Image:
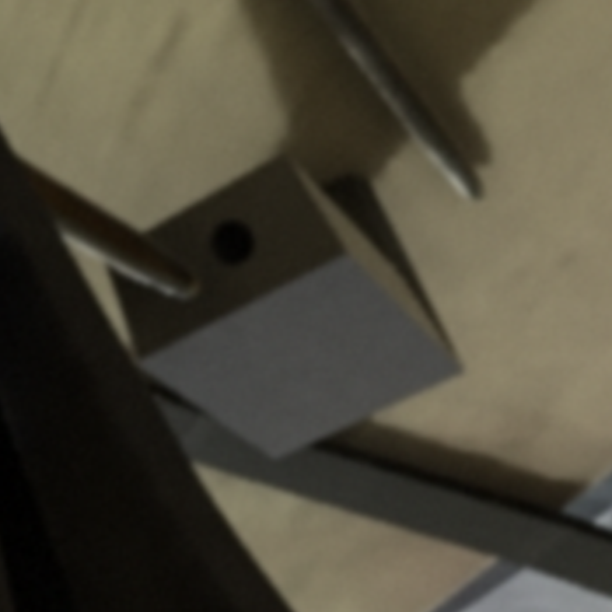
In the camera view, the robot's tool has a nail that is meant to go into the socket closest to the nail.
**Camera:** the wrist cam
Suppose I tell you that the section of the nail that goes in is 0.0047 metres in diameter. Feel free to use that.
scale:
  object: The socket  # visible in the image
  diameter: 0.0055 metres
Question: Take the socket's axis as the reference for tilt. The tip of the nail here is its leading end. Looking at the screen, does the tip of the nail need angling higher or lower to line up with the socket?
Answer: Lower
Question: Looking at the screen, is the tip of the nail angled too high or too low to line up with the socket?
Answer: Too high
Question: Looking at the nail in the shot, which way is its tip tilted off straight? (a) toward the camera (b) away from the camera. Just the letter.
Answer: b
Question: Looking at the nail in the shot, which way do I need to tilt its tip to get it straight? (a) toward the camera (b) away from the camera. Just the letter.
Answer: a
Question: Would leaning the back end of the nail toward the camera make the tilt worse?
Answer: Yes
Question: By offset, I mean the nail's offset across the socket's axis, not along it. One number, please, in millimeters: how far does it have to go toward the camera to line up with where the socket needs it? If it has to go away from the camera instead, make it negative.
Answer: +1.1 mm
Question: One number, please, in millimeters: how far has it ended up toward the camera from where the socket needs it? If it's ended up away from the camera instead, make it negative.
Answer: -1.1 mm
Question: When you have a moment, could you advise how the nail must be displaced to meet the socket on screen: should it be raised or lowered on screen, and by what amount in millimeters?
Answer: Raised, 7.4 mm
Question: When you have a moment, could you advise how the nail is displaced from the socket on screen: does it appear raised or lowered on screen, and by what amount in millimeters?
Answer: Lowered, 7.4 mm
